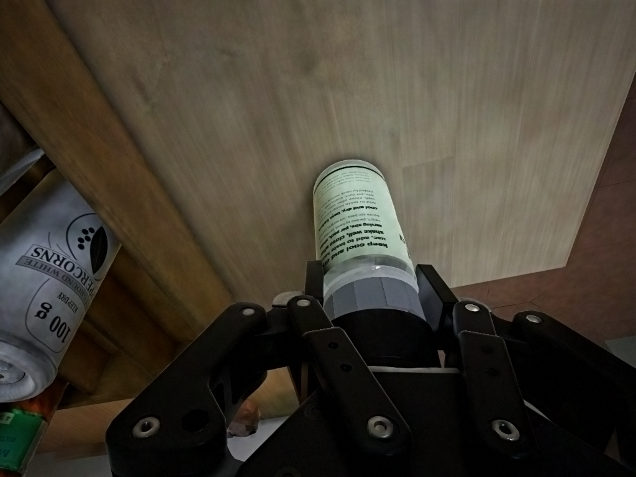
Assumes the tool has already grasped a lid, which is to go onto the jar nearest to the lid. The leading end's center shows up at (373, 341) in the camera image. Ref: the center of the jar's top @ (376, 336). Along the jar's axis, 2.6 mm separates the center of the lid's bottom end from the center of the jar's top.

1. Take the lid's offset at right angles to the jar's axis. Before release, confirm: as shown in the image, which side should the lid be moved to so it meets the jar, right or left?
Right
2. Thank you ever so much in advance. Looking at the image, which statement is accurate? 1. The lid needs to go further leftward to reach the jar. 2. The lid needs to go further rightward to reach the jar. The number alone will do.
2
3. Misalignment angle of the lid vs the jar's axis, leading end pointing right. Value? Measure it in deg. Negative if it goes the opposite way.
4
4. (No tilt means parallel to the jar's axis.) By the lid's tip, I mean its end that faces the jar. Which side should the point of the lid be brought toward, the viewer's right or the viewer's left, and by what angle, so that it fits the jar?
The viewer's left, 4°
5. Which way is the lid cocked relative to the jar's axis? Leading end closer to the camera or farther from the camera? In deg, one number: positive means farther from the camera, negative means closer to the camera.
-1
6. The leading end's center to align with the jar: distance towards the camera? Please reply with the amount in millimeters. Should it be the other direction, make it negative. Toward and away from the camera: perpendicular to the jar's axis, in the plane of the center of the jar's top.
0
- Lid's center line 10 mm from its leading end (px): (376, 364)
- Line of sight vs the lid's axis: 61°
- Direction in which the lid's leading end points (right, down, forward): [0.01, -0.70, 0.72]
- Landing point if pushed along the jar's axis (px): (372, 336)
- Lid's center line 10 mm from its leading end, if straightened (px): (377, 364)
